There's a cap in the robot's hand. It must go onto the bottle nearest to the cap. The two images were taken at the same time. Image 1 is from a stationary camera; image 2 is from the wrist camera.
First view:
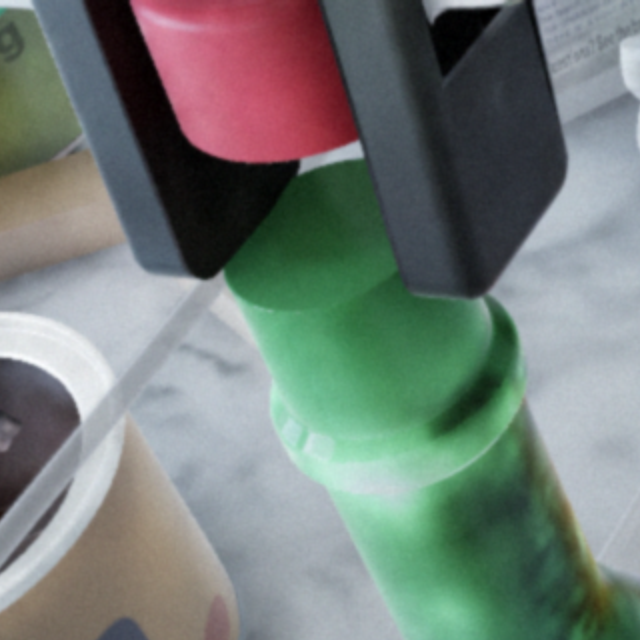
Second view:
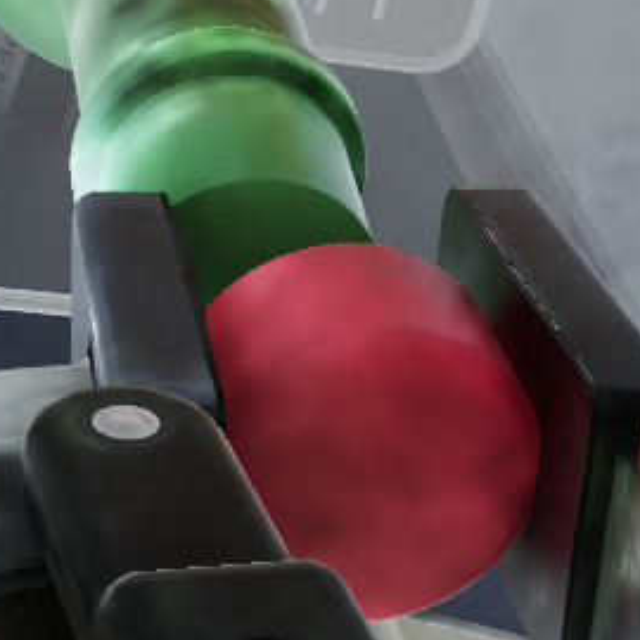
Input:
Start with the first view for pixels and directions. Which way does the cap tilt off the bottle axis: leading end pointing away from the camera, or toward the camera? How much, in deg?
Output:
Toward, 2 degrees
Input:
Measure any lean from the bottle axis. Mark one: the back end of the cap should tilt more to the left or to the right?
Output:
left
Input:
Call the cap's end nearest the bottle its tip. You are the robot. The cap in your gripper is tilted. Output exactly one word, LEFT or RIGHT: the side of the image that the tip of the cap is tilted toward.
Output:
LEFT
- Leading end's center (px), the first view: [312, 81]
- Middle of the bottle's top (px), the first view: [328, 231]
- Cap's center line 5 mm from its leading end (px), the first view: [295, 32]
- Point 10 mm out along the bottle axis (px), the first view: [291, 148]
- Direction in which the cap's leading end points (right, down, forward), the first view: [0.23, 0.72, 0.65]
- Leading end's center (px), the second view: [331, 385]
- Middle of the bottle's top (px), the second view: [250, 292]
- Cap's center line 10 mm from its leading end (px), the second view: [361, 459]
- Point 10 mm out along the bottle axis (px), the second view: [268, 363]
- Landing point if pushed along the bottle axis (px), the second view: [296, 269]
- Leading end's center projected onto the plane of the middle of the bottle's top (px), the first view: [371, 217]
